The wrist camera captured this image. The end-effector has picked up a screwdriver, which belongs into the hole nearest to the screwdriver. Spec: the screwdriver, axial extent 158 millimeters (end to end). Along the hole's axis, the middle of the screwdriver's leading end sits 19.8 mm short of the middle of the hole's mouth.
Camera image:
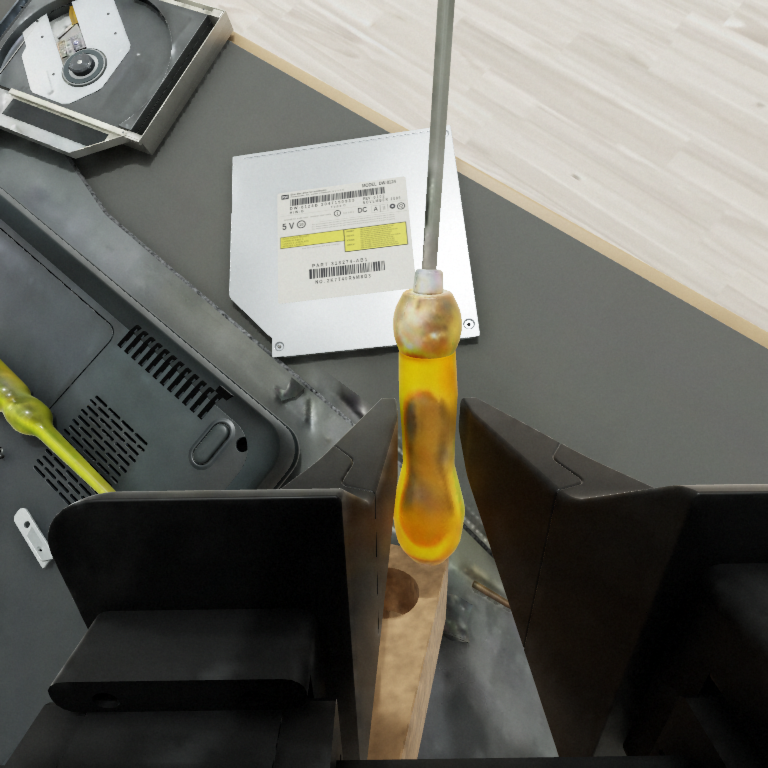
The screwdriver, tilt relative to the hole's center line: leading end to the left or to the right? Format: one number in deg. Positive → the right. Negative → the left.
1
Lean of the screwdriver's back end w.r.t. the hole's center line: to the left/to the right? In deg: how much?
1° left
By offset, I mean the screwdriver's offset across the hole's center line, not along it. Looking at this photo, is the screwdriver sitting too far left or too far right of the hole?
It's sitting too far right.
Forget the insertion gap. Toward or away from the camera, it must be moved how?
Away from the camera
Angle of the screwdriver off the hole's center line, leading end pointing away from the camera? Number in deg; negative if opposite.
6
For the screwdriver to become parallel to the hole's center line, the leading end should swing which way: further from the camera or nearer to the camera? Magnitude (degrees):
6° nearer
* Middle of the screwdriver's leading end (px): [427, 552]
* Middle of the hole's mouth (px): [385, 590]
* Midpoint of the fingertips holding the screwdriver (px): [422, 416]
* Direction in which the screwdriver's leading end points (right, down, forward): [0.03, 0.93, 0.38]
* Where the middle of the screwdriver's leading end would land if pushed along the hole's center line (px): [426, 603]
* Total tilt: 6°
